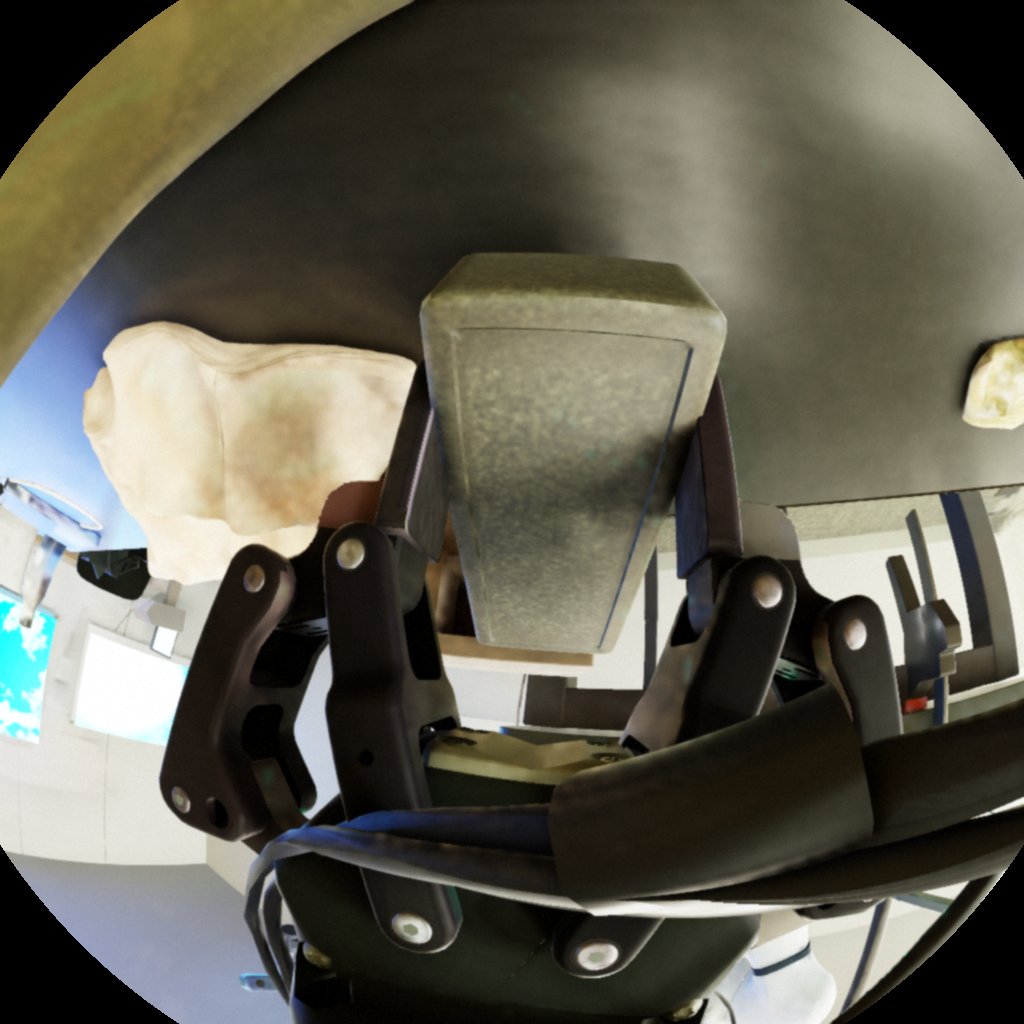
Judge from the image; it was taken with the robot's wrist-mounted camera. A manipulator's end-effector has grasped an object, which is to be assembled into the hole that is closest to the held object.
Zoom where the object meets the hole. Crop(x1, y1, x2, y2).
crop(270, 190, 870, 790)
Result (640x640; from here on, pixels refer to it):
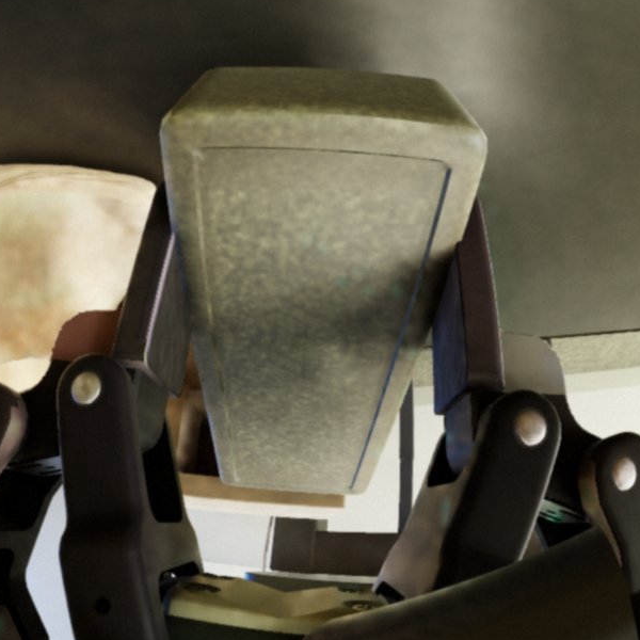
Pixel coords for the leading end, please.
[294, 454]
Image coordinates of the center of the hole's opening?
[248, 435]
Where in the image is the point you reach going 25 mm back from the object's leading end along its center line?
[298, 416]
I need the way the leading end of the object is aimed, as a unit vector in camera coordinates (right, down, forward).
[0.02, 0.67, 0.74]
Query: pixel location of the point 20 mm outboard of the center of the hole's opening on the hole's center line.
[243, 419]
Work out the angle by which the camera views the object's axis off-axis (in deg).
28.2 degrees
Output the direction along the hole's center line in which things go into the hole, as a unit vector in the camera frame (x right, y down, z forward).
[0.06, 0.45, 0.89]
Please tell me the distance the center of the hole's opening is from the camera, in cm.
16.7 cm
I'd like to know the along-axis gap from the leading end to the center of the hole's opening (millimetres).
3.3 mm
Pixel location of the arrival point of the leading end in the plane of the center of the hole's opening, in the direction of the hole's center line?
[294, 456]
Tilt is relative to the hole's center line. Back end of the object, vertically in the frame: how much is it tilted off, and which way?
15.7°, up
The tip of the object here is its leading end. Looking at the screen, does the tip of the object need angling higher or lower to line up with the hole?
Higher
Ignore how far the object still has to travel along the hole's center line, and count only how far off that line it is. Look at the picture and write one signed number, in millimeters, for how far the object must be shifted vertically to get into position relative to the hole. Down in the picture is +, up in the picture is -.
-8.3 mm
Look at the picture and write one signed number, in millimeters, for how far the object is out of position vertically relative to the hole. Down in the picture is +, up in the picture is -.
+8.3 mm
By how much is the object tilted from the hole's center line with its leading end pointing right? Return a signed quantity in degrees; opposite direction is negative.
-2.2
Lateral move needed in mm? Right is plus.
-16.8 mm
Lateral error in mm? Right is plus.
16.8 mm
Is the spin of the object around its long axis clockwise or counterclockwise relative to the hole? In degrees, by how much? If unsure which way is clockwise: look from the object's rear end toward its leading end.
clockwise, 1.2 degrees
